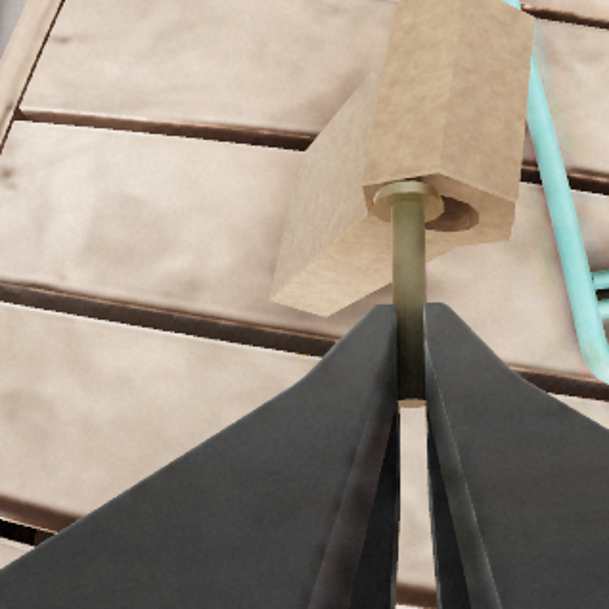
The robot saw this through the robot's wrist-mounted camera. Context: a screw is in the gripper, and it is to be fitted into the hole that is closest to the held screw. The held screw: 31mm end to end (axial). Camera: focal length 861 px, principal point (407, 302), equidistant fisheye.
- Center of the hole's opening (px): (439, 214)
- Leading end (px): (407, 190)
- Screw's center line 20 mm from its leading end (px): (410, 323)
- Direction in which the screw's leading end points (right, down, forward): [-0.02, -0.93, 0.36]
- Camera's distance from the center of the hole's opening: 12.9 cm
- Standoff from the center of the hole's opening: 0.7 mm
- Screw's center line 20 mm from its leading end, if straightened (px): (385, 322)
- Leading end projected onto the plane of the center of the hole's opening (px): (408, 186)

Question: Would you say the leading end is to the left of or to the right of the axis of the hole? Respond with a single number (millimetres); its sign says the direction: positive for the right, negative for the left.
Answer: -5.1

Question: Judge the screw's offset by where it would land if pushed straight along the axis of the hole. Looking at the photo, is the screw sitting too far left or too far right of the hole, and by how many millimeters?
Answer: Too far left, 5.1 mm

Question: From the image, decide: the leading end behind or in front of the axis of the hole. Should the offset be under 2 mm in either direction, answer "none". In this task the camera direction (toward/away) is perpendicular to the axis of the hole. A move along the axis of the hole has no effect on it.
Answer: In front

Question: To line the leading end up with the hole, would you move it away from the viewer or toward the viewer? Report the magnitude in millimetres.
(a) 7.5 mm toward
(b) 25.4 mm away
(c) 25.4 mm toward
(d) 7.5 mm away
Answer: d

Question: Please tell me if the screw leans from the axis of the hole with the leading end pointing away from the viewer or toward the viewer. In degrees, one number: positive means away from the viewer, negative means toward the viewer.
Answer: 1

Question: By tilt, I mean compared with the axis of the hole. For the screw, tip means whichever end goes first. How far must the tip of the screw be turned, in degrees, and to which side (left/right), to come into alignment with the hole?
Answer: 9 degrees, right

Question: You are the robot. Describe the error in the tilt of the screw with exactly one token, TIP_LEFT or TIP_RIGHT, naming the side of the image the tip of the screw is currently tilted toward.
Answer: TIP_LEFT
